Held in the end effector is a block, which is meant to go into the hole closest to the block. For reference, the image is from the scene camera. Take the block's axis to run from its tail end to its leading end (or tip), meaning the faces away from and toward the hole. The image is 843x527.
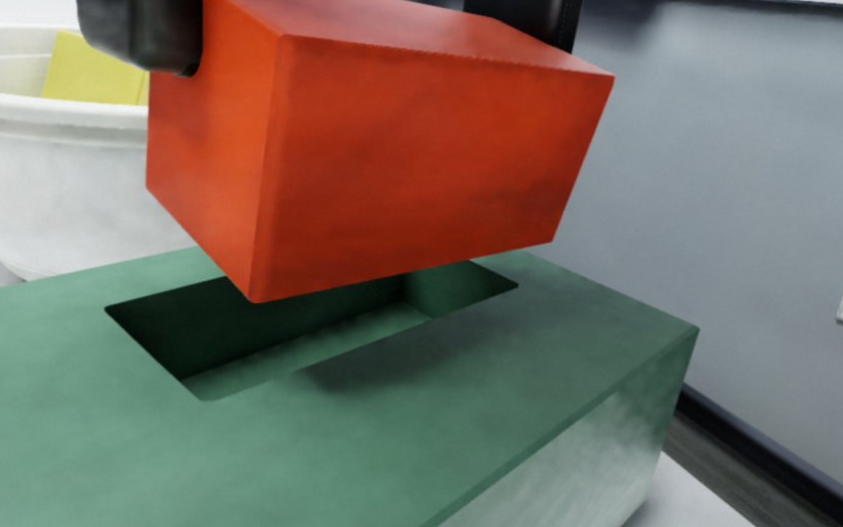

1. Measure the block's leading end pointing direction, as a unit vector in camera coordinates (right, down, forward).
[-0.30, 0.83, 0.48]

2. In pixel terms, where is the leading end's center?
[378, 221]

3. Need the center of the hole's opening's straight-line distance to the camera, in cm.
10.4 cm

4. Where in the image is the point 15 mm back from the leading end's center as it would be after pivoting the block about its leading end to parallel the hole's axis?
[384, 123]

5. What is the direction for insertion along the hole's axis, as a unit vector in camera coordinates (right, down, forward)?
[-0.11, 0.90, 0.41]

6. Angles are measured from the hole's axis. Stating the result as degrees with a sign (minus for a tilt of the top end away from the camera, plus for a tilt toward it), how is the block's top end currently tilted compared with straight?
+7°

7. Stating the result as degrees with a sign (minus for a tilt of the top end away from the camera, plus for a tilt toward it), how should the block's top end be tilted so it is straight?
-7°

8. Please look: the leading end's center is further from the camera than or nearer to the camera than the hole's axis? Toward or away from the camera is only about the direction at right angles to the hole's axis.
Nearer

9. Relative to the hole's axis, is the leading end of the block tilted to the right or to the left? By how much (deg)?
10° left

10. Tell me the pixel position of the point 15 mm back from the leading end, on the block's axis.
[402, 129]

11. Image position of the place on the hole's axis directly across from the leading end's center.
[338, 208]

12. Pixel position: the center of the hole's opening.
[336, 295]

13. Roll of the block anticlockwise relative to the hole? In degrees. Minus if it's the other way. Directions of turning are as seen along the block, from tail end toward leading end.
-1

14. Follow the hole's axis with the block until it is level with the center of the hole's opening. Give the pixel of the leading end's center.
[373, 309]
